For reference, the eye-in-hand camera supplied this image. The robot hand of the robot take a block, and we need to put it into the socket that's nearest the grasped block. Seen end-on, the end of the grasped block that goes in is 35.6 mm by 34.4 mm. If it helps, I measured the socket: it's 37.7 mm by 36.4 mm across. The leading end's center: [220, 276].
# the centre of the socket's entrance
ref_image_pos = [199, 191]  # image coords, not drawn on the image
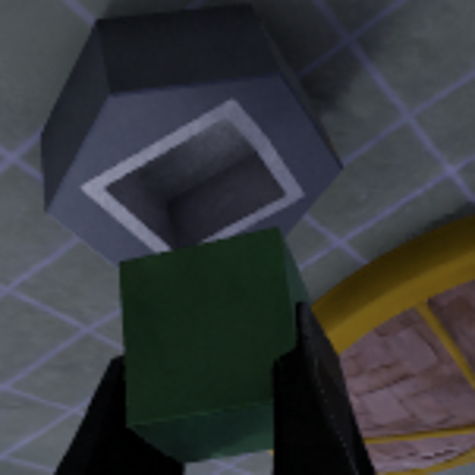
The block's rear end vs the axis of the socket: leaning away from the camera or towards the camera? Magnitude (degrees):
9 degrees away
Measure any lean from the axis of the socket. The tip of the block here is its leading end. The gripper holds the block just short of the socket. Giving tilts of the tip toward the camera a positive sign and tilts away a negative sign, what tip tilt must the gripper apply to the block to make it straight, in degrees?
-9°
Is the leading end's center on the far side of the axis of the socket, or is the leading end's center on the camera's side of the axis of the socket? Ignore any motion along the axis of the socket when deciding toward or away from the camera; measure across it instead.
Camera's side
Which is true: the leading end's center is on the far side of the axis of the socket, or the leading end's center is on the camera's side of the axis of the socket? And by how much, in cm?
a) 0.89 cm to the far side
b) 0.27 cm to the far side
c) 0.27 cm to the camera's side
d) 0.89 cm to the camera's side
d
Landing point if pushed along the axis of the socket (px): [190, 169]
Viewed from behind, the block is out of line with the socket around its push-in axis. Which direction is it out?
Clockwise
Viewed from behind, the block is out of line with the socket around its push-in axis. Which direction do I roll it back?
Counterclockwise
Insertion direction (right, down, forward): [-0.22, -0.71, 0.67]
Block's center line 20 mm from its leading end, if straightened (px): [240, 351]
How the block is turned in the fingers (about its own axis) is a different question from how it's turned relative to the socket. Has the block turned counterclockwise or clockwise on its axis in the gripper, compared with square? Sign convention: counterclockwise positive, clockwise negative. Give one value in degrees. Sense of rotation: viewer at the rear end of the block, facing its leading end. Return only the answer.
-9
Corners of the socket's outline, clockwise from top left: [102, 188], [227, 114], [289, 193], [176, 255]
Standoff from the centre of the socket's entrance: 3.58 cm
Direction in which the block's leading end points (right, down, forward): [-0.09, -0.84, 0.54]
